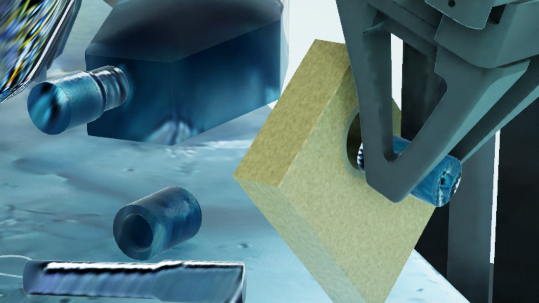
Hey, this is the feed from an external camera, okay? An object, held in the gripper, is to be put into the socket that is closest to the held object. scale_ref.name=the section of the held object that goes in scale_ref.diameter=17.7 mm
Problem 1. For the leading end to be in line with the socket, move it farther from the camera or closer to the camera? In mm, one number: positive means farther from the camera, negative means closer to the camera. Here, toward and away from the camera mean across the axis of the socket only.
-3
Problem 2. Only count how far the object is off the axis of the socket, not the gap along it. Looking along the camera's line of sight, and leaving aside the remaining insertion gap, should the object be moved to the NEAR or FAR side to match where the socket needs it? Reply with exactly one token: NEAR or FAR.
NEAR
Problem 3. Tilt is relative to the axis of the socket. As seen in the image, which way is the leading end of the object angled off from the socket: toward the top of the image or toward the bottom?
top
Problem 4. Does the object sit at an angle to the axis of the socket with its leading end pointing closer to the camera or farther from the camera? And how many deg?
Closer, 2°
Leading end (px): (371, 150)
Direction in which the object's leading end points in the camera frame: [-0.74, -0.34, 0.58]
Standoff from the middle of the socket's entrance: 1 mm
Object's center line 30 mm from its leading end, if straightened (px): (442, 165)
